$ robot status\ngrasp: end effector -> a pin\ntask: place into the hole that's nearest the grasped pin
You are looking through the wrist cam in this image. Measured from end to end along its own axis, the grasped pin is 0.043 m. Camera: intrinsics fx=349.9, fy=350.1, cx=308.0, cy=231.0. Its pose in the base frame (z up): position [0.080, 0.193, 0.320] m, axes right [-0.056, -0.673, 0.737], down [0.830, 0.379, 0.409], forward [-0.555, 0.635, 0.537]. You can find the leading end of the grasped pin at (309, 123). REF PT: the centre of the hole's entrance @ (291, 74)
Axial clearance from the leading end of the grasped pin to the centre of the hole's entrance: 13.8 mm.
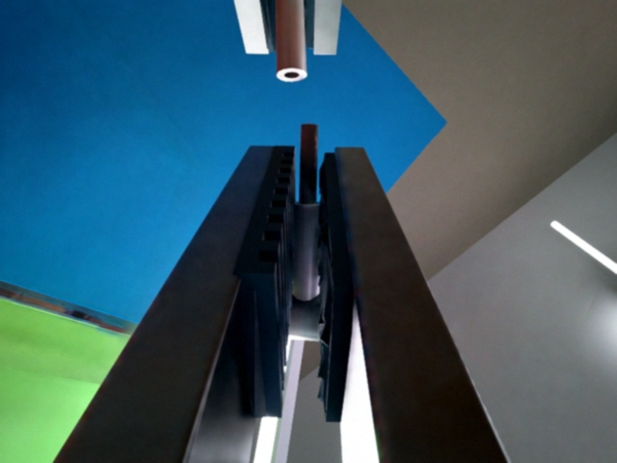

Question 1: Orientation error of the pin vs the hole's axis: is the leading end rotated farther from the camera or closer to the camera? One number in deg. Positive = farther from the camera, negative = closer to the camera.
-13
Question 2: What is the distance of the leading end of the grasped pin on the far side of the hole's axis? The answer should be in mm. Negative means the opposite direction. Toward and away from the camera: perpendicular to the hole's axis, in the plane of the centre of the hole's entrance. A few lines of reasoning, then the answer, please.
Leading end at (309, 123), hole at (291, 74)
Gap along the axis ≈ 13.8 mm
Pushed straight in, it lands at (310, 48)
Its miss has a component of 26.1 px closer to the camera
Scale that way ≈ 2.52 px/mm
Offset = 26.1 / 2.52 = 10.4 mm
So: -10.4
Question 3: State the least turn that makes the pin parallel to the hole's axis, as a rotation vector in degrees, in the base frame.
[1, 9, -10]
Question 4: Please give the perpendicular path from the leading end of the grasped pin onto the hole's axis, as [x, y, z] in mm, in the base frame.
[-5.4, 9.2, 2.6]
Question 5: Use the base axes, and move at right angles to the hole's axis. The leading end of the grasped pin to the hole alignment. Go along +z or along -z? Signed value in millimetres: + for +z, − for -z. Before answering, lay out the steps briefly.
Move right ≈ -3.7 mm, along [-0.06, -0.65, 0.76]
Move farther from the camera ≈ 10.4 mm, along [-0.54, 0.66, 0.52]
z: -3.7 × 0.76 + 10.4 × 0.52 = 2.6 mm
So: 2.6
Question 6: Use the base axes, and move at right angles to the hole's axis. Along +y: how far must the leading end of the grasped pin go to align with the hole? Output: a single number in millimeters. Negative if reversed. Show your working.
Move right ≈ -3.7 mm, along [-0.06, -0.65, 0.76]
Move farther from the camera ≈ 10.4 mm, along [-0.54, 0.66, 0.52]
y: -3.7 × -0.65 + 10.4 × 0.66 = 9.3 mm
So: 9.3
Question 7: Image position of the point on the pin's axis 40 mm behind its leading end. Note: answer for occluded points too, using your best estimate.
(305, 323)
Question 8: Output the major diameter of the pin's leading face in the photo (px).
18 px
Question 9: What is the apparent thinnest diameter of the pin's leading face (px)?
2 px
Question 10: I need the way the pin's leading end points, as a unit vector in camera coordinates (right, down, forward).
[0.02, -0.98, -0.21]
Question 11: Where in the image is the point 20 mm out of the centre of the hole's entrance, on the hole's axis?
(290, 167)
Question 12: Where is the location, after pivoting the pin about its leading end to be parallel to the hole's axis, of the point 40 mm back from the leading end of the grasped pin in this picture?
(305, 342)
